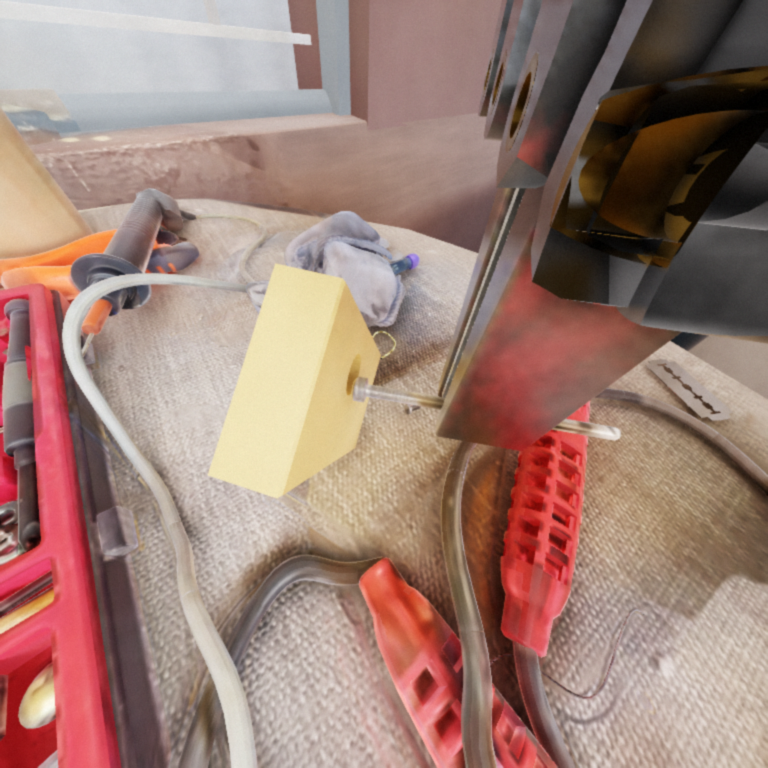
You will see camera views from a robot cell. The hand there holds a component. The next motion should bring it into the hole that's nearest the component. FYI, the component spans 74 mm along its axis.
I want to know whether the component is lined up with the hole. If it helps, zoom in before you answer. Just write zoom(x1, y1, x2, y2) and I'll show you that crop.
zoom(320, 310, 470, 460)
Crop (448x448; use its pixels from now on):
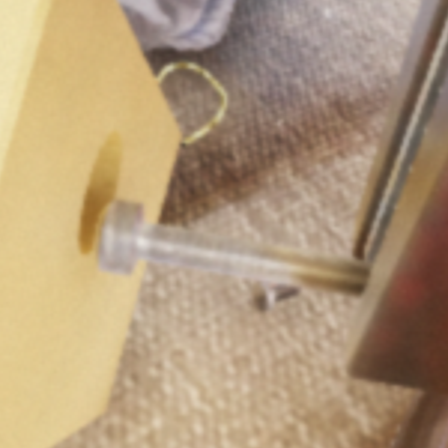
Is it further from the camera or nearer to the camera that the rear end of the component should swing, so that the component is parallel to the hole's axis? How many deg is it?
nearer, 3°
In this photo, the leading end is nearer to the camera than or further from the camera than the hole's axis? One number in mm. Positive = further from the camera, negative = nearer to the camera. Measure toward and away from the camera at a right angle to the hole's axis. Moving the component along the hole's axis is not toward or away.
-2.8
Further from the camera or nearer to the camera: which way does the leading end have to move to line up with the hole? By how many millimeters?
further, 2.8 mm
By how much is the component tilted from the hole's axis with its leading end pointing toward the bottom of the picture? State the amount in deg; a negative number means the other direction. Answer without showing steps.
5
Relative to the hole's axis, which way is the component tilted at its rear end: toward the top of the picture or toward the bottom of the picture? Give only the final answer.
up
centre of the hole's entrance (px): (101, 193)
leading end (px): (99, 233)
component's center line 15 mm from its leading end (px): (252, 260)
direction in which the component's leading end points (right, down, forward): [-0.98, -0.17, 0.06]
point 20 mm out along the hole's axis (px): (296, 244)
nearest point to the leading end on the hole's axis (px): (115, 196)
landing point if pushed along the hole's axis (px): (84, 229)
